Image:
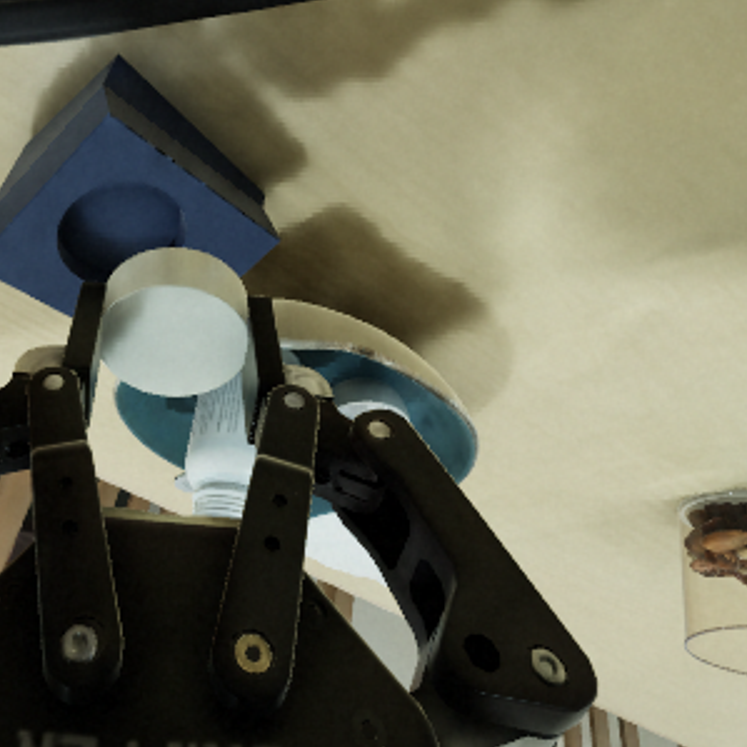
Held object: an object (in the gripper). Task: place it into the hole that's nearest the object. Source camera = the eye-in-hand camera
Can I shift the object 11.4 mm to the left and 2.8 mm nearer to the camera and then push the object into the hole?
No. Swing the object's rear end 13° to the right and 3° further from the camera, pivoting on its leading end. Then make that move, and slide it straight in.
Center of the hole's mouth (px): (122, 237)
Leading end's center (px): (175, 304)
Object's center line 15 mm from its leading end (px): (173, 340)
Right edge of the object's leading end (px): (247, 297)
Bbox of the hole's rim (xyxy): [56, 181, 186, 287]
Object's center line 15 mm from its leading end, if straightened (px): (184, 340)
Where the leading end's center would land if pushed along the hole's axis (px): (156, 236)
